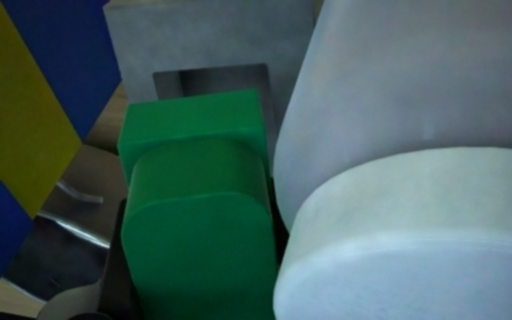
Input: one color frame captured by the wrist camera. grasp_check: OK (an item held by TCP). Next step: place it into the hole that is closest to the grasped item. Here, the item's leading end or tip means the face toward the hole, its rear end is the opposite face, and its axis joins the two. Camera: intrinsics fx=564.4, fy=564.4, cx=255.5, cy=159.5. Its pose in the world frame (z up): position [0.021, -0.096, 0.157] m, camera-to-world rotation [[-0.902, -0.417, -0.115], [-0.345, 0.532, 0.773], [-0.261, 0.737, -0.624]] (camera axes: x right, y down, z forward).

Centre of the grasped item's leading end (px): [211, 203]
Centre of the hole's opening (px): [227, 167]
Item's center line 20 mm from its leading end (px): [212, 254]
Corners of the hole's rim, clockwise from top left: [151, 72], [266, 62], [291, 249], [194, 251]
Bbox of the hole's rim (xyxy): [151, 62, 291, 251]
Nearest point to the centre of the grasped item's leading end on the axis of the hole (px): [211, 215]
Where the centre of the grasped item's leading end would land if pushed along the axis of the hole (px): [227, 156]
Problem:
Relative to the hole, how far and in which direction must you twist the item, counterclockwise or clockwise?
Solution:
Twist it 2.1° counterclockwise.
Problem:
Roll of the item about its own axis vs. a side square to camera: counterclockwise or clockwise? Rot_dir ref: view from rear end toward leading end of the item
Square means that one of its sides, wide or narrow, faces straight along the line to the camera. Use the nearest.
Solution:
Counterclockwise
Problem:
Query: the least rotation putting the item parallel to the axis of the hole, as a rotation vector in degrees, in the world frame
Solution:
[-4, 10, 4]
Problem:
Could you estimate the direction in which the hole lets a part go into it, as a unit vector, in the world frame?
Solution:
[0.00, 0.35, -0.94]
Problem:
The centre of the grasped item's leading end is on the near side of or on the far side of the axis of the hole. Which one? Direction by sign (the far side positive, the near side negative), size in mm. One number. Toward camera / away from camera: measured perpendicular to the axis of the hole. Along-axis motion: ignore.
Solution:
-3.6
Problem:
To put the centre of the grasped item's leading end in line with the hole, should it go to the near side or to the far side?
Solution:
Far side
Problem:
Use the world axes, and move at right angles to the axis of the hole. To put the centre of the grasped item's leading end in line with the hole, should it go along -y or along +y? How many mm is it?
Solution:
3.3 mm +y
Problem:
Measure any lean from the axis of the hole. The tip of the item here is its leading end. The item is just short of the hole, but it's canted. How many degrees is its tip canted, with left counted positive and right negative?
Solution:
+11.5°
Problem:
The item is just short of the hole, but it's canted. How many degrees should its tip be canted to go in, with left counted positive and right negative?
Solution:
-11.5°
